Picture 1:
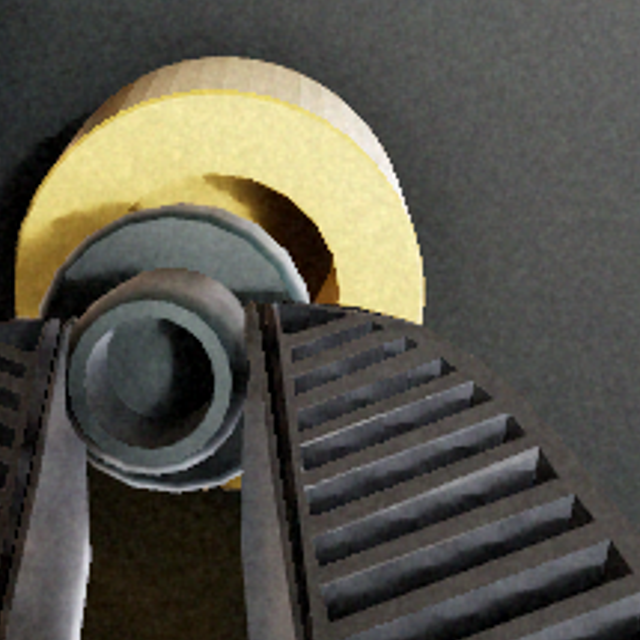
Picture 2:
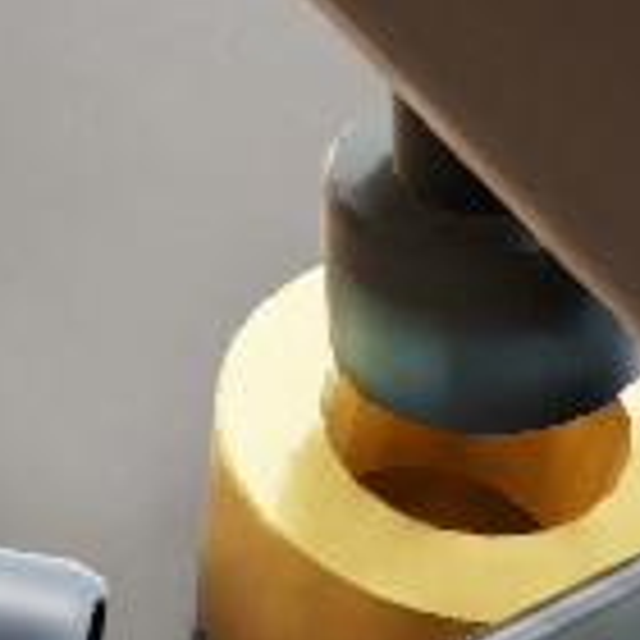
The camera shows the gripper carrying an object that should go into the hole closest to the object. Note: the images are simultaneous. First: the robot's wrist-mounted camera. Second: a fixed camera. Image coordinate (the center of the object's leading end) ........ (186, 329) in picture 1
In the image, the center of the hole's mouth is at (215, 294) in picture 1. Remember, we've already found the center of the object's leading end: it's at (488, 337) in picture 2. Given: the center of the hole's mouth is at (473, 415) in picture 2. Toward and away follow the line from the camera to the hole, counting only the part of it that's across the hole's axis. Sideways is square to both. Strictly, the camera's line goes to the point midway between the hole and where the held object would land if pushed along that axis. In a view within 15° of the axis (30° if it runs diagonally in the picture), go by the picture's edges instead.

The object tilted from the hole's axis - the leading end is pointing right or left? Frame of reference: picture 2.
right
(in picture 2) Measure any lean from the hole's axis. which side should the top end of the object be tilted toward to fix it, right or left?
right
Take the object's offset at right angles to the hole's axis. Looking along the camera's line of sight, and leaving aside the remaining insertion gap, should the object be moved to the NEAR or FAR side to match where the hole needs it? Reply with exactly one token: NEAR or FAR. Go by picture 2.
FAR
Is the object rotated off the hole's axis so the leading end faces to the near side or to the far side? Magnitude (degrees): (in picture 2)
3 deg to the near side
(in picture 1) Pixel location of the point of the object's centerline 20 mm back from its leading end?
(164, 360)
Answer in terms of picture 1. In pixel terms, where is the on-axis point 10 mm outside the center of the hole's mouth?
(210, 329)
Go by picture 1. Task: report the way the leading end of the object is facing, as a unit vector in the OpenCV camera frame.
[0.07, 0.06, 1.00]
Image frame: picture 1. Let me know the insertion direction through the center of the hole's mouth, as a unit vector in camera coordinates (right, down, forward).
[0.06, -0.13, 0.99]
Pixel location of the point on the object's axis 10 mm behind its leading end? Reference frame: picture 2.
(492, 210)
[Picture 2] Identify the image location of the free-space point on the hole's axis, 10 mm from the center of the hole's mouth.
(504, 314)
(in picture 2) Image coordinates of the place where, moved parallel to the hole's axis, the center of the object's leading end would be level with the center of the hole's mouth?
(460, 432)
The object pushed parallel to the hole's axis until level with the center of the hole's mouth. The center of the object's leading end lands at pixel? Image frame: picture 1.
(193, 296)
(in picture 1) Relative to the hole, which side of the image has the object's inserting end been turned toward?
Right
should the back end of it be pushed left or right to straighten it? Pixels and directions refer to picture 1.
right
